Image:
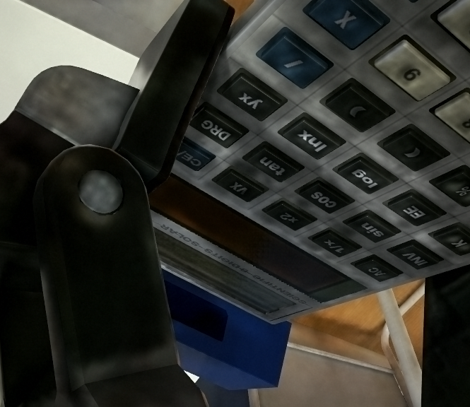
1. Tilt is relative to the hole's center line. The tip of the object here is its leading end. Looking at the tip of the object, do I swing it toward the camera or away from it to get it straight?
Away
